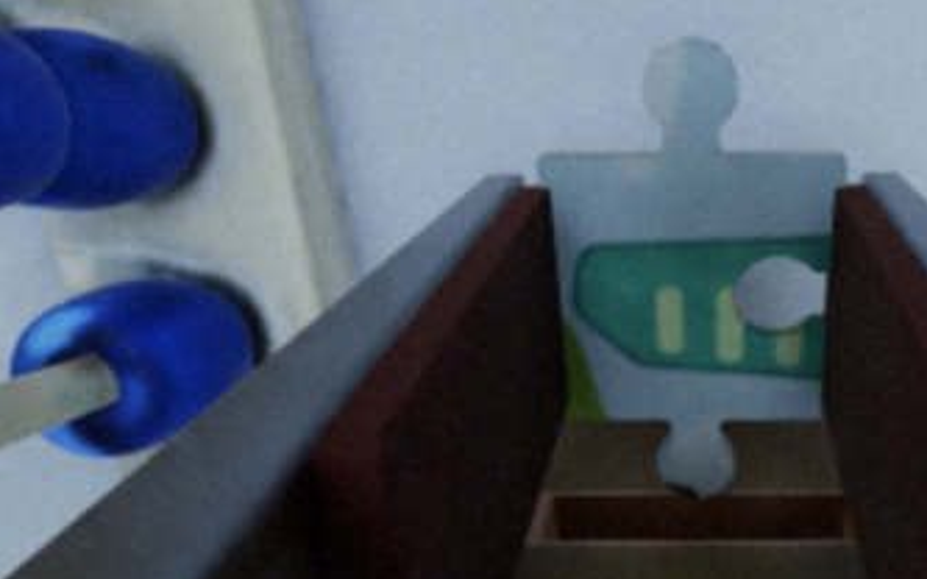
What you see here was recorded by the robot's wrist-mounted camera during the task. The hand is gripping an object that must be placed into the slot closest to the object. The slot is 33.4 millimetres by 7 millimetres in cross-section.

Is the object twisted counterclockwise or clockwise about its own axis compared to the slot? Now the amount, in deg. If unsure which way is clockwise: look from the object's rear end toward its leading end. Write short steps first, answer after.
Across its leading end, its midline runs from [668, 492] to [725, 492]
Matched to the slot, that would run from [668, 492] to [725, 492]
So it's rolled about 0°
Answer: 0°
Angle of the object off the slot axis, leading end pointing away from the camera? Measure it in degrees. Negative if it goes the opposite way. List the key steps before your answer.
If it were straight, the object would be seen about 49° from end-on
It's seen about 51° from end-on
Its rear end leans 51 - 49 = 2° away from the camera, so its leading end points toward the camera
Answer: -2
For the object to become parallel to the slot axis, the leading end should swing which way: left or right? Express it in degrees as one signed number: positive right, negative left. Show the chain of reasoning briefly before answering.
Leading end at [696, 492]
30 mm back along its center line: [693, 242]
If it were straight, that would be at [689, 246]
The difference has a component of 3.6 px right
At about 10.41 px/mm, that's 3.6 / 10.41 = 0.3 mm
Its rear end leans asin(0.3 / 30) = 1° that way, so its leading end points left
Answer: 1
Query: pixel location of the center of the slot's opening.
[698, 516]
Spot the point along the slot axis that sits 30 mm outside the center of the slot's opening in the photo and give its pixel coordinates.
[691, 266]
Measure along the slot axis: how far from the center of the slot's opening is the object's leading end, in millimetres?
0.6 mm
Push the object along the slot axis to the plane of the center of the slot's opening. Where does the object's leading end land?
[696, 496]
